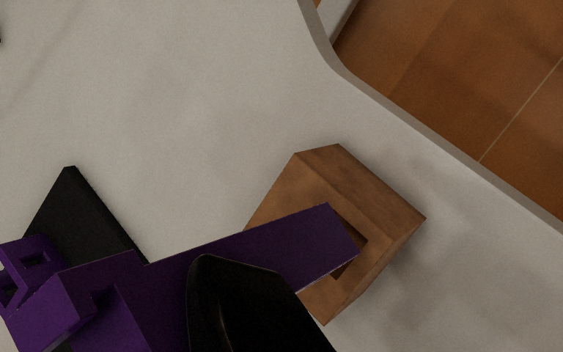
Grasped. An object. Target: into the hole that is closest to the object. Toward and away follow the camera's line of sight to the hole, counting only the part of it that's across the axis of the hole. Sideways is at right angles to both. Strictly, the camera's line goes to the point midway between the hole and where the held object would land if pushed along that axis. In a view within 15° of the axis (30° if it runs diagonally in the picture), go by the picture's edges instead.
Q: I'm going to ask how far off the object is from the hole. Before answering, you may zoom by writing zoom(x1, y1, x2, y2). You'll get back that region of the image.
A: zoom(200, 120, 410, 330)
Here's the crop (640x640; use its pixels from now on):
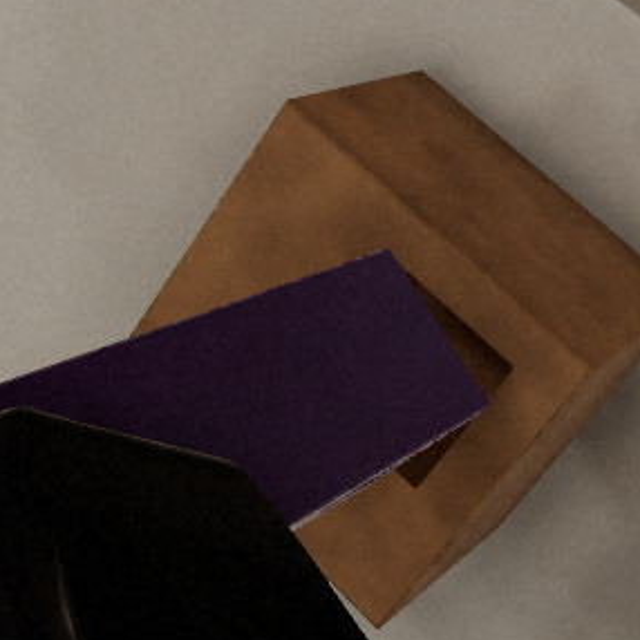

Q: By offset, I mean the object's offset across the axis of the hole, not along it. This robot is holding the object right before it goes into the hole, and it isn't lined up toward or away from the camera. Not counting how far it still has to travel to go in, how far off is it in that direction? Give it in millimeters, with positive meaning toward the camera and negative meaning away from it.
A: +7.3 mm

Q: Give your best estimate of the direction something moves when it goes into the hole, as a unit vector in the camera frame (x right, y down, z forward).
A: [0.50, -0.14, 0.85]

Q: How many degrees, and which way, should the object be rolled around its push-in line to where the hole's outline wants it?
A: 15.9° counterclockwise.

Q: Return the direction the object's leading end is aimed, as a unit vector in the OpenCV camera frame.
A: [0.51, -0.11, 0.85]

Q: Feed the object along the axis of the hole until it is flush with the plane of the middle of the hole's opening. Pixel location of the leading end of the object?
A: [441, 334]

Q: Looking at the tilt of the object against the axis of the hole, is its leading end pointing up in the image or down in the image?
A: Down

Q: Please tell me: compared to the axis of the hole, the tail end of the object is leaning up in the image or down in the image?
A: Up

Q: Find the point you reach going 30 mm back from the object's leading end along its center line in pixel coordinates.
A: [239, 435]

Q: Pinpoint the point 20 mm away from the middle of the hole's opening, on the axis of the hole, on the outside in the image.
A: [322, 413]

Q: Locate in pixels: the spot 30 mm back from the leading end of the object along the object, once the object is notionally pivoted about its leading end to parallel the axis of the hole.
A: [242, 443]

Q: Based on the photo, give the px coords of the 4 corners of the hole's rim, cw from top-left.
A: [382, 248], [514, 367], [415, 490], [292, 372]

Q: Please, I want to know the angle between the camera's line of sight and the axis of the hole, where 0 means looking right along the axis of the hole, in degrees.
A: 29.2 deg

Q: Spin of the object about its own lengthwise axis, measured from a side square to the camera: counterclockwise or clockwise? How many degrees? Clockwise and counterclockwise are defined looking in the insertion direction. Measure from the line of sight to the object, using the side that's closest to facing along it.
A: Counterclockwise, 7.7 deg

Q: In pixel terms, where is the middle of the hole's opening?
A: [399, 370]

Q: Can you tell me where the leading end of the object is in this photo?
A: [379, 368]

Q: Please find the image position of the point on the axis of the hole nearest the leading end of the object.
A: [335, 406]
